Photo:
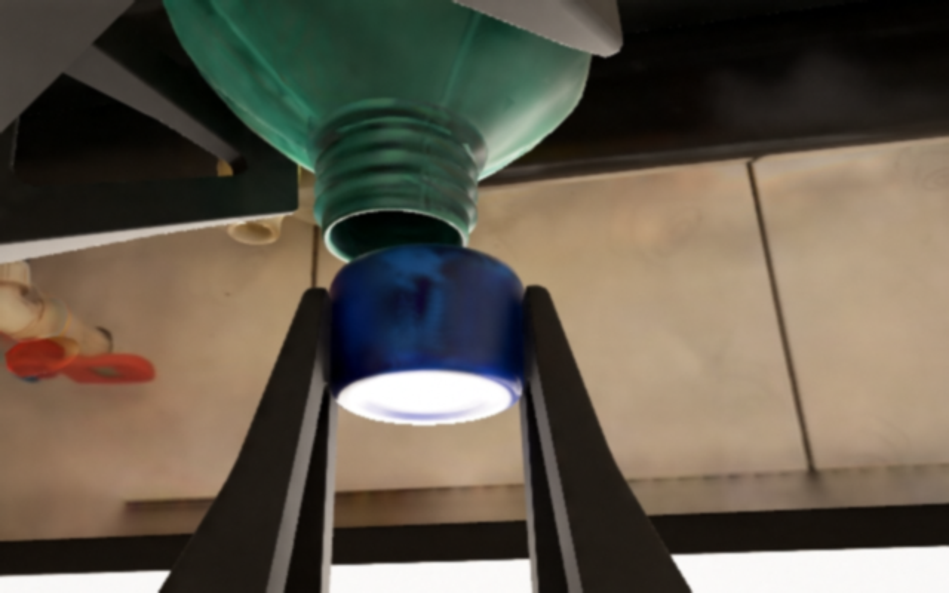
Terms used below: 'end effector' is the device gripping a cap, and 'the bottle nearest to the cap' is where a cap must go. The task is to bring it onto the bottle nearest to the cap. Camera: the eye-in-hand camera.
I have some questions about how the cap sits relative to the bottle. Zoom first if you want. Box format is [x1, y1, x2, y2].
[290, 110, 620, 440]
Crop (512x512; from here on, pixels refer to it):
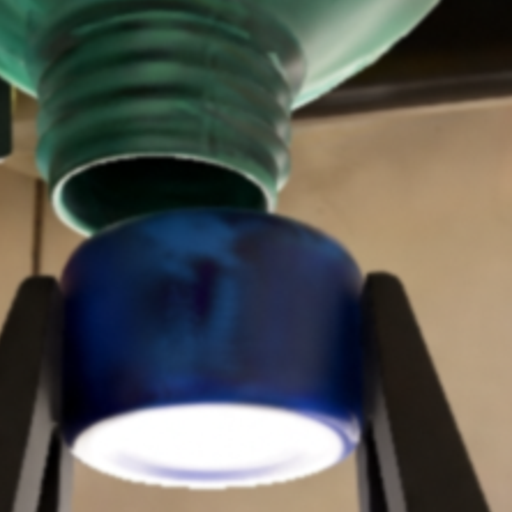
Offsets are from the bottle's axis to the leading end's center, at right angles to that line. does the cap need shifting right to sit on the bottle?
no
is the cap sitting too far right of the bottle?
yes
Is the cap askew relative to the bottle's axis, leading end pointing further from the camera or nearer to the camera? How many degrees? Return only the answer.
5 deg further
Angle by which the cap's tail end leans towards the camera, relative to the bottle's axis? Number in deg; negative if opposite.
+5
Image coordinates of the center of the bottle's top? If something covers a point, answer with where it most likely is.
[163, 206]
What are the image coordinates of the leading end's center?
[213, 282]
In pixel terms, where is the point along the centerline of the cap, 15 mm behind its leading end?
[213, 403]
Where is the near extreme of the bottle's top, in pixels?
[161, 150]
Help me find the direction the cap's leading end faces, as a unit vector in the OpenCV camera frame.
[-0.03, -0.90, 0.44]
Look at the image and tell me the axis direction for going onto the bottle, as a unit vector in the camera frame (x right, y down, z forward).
[-0.02, -0.93, 0.37]
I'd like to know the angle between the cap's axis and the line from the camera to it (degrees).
63
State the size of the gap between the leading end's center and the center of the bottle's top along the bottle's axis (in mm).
10
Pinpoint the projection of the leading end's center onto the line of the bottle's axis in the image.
[162, 283]
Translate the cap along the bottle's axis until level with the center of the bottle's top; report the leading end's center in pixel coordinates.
[213, 205]
